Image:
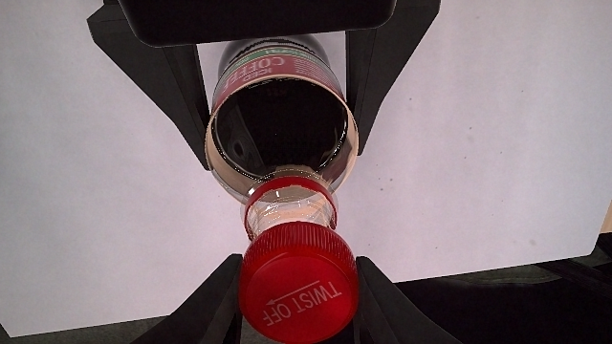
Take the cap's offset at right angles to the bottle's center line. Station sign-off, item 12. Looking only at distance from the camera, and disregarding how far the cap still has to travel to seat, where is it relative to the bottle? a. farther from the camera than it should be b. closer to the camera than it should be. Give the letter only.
b

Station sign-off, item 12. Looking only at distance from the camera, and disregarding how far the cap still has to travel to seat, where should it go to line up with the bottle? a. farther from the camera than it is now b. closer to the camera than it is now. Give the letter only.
a

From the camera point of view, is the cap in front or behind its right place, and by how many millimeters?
In front, 6.9 mm

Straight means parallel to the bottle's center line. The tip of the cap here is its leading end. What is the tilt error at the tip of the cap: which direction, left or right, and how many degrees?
Right, 4°

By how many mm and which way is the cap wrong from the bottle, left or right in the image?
0.7 mm right

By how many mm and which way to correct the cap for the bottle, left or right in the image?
0.7 mm left

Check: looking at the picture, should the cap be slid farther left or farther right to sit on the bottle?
Farther left

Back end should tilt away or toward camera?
away

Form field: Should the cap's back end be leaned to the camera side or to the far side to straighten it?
The back end should be leaned 10° to the far side.
